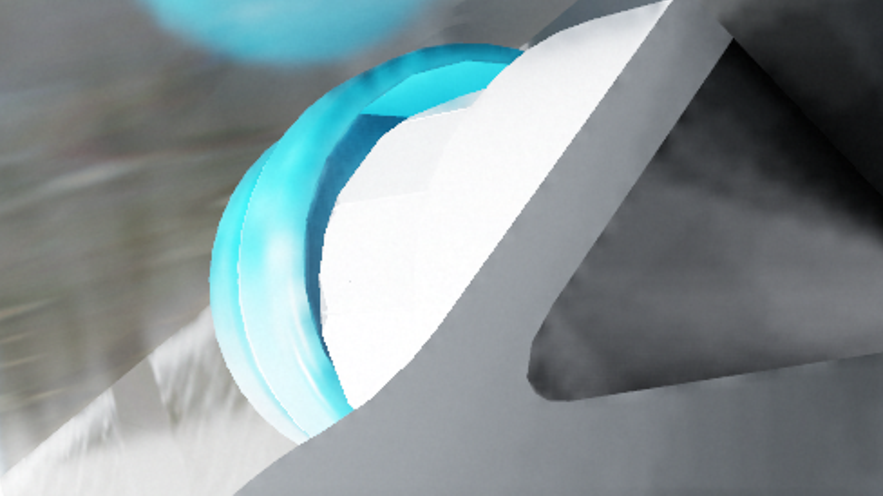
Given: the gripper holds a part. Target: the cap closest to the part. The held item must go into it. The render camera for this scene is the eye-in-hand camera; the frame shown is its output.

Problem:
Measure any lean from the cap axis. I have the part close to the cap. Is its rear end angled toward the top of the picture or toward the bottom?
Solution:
Bottom
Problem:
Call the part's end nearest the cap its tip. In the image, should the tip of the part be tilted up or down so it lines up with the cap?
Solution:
down
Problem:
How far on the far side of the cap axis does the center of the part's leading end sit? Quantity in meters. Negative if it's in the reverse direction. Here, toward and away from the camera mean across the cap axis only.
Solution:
-0.0014
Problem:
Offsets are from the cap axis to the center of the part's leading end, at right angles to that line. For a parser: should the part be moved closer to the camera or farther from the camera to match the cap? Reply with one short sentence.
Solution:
It should be moved farther from the camera.
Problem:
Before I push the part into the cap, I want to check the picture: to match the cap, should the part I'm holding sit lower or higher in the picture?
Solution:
higher
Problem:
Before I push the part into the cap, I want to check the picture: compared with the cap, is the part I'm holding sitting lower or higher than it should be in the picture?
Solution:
lower
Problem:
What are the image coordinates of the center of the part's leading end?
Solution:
(499, 284)
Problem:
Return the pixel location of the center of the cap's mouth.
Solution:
(494, 258)
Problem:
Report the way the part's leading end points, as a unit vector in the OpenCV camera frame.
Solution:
[-0.60, 0.15, 0.79]
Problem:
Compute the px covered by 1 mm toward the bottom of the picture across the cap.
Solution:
11.4
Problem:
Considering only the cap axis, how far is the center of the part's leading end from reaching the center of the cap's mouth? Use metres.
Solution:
0.0025 m
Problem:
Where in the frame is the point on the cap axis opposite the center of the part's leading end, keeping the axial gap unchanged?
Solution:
(508, 255)
